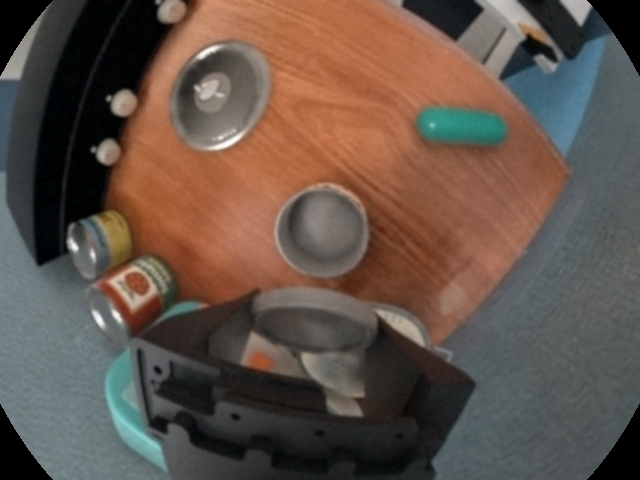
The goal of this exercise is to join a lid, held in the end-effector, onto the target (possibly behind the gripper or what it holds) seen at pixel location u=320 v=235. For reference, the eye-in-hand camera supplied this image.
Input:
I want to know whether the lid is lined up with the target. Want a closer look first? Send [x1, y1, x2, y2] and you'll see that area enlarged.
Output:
[200, 150, 480, 430]
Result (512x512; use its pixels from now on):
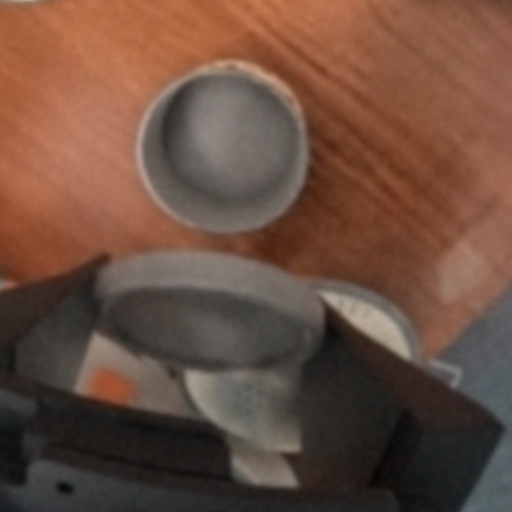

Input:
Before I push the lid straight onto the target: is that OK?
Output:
No. Tilt the lid's tail end 8° left and 27° toward the camera, pivoting on its leading end. Shift the lid 11.9 mm left and 31.5 mm toward the camera. Then push it straight on.
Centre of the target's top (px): [221, 156]
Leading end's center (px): [208, 310]
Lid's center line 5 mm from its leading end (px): [206, 325]
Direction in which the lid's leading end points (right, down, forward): [0.11, -0.72, 0.69]
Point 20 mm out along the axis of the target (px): [212, 174]
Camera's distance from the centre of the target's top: 16.1 cm
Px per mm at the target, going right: 2.8
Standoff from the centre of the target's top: 45.5 mm
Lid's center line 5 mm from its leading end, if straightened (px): [205, 320]
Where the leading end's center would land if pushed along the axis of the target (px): [226, 241]
